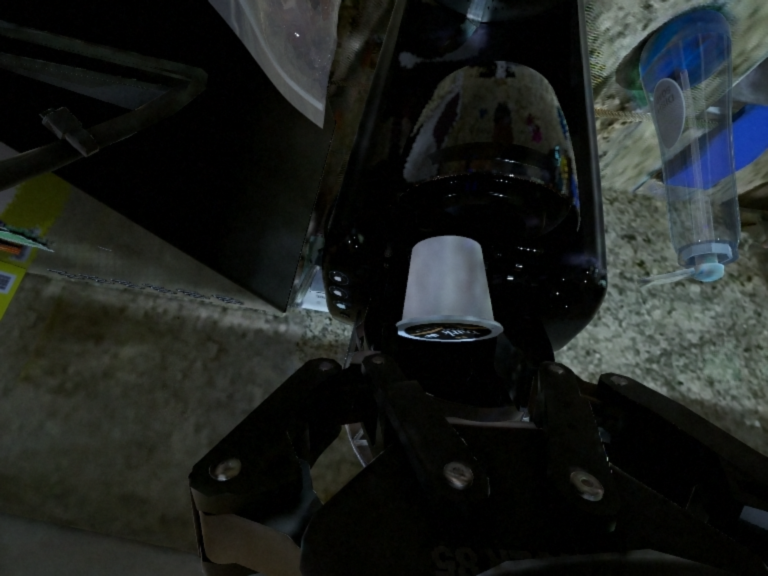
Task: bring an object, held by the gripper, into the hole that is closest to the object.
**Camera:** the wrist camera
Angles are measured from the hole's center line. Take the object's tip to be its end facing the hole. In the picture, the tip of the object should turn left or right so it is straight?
right

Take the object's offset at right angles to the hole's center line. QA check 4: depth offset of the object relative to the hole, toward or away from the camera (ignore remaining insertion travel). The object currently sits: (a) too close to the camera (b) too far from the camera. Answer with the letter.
b

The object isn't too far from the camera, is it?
Yes, it is.

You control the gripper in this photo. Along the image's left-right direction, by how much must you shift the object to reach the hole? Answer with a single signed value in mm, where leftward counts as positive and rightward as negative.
-14.1 mm

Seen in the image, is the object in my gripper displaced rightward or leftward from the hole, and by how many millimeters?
Leftward, 14.1 mm
